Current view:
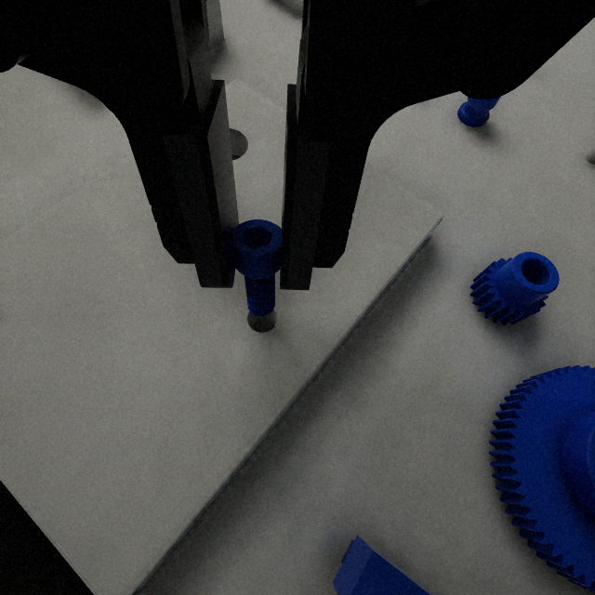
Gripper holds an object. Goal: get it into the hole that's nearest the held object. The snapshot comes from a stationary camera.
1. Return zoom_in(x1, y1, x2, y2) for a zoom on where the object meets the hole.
zoom_in(200, 200, 350, 350)
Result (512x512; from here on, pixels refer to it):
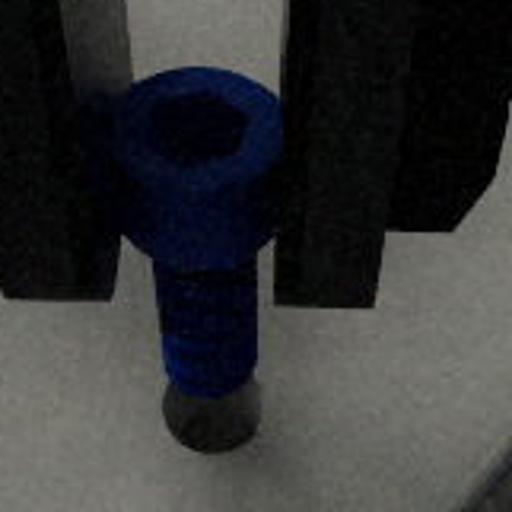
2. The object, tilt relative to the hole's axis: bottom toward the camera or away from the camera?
toward
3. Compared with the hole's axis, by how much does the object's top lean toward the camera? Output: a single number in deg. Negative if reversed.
-12.5
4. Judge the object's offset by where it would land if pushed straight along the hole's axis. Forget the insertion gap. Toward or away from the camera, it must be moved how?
Toward the camera
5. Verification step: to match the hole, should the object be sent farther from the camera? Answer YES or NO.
NO
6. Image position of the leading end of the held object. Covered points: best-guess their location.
(211, 360)
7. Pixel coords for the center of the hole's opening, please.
(213, 405)
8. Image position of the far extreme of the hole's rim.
(210, 359)
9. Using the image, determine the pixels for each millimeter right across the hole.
11.1
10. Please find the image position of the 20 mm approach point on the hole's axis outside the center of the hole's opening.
(206, 314)
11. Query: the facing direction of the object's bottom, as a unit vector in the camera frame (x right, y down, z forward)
[-0.05, 0.59, 0.81]
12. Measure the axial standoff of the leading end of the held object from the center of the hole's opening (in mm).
6
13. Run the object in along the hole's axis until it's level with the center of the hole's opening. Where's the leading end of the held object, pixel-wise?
(213, 384)
